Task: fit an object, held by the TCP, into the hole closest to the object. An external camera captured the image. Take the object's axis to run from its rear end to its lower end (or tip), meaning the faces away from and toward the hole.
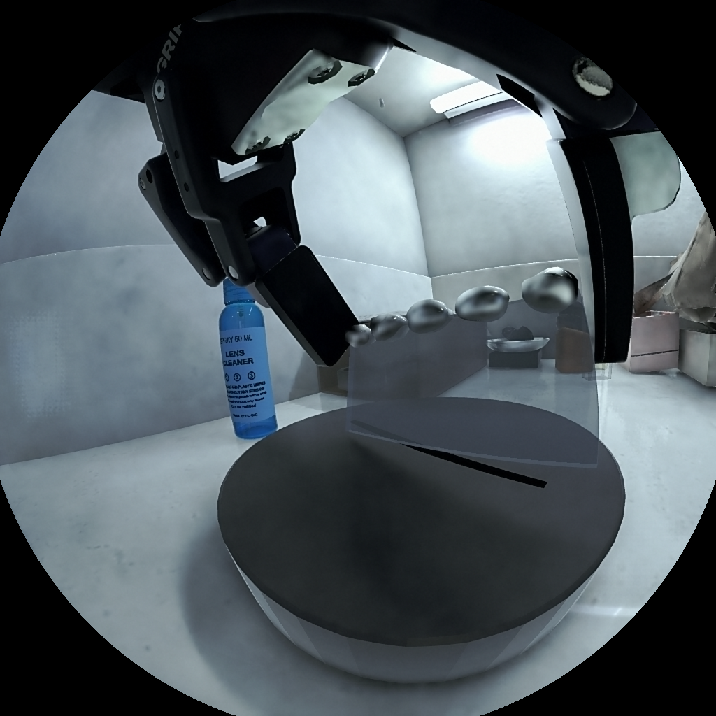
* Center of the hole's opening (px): (422, 448)
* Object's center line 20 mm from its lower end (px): (430, 367)
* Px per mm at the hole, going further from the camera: 1.5
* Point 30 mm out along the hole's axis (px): (418, 348)
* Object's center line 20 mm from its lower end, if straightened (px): (431, 368)
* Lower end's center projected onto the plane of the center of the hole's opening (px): (432, 472)
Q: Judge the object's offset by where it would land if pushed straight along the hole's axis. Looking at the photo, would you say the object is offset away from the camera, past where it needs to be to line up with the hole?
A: No
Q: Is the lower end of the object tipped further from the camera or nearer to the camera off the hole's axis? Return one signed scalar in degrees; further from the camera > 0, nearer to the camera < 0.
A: -11
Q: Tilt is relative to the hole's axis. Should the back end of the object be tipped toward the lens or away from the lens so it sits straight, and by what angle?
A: Toward the lens, 11°
